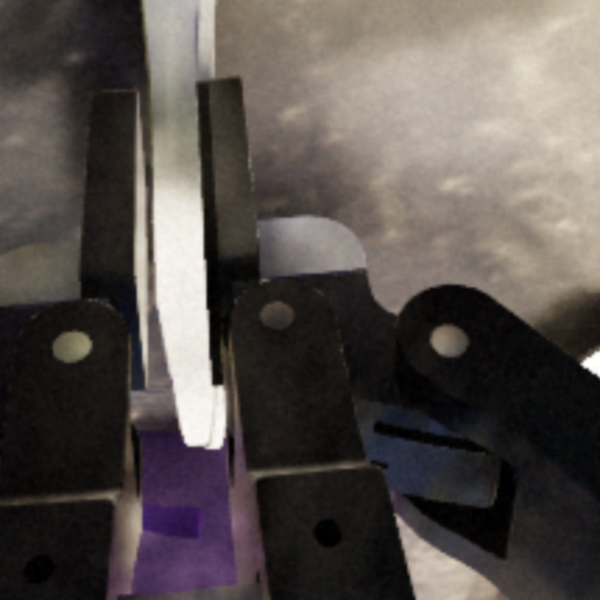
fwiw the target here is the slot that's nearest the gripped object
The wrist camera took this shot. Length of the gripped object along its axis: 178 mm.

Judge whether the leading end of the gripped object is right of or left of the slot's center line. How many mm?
right, 4.3 mm
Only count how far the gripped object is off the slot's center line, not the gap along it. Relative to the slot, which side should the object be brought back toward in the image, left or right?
Left
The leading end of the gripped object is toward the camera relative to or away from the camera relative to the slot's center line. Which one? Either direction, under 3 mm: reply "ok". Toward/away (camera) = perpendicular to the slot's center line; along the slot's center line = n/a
ok
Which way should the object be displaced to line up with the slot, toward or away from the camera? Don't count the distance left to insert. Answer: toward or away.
away
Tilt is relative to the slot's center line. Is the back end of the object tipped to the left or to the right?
left
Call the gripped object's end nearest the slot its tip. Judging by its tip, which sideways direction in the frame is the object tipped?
Right
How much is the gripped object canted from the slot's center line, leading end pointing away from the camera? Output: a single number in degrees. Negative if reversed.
2
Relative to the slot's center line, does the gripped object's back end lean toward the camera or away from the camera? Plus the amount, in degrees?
toward, 2°
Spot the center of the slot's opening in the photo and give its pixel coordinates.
(166, 521)
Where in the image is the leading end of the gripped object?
(203, 441)
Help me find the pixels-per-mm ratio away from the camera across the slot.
4.9
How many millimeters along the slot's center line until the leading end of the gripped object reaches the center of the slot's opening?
23.6 mm
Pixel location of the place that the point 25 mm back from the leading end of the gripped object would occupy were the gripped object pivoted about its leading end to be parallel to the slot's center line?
(220, 338)
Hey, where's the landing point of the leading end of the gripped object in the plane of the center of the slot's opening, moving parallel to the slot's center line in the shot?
(188, 529)
